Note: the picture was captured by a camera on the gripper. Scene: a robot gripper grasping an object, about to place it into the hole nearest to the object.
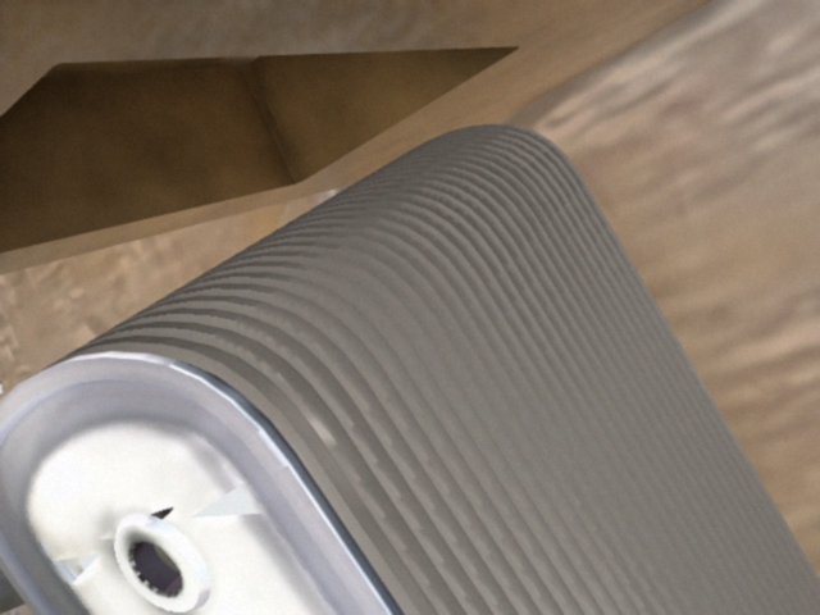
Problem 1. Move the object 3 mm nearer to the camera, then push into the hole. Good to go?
No. That move goes the wrong way. Swing the object's rear end 8 deg to the left and 5 deg nearer to the camera, pivoting on its leading end. Shift the object 3 mm further from the camera. Then push it straight in.

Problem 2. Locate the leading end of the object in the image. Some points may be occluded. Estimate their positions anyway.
(272,232)

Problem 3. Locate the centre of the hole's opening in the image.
(231,149)

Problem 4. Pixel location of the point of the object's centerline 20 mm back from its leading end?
(377,393)

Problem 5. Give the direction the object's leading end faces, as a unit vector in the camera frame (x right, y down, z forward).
[-0.53, -0.84, -0.13]

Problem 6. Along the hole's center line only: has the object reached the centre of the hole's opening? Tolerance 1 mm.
no

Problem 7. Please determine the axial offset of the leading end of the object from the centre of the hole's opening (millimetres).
10 mm

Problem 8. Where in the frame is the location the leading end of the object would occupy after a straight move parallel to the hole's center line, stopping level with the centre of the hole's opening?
(230,142)
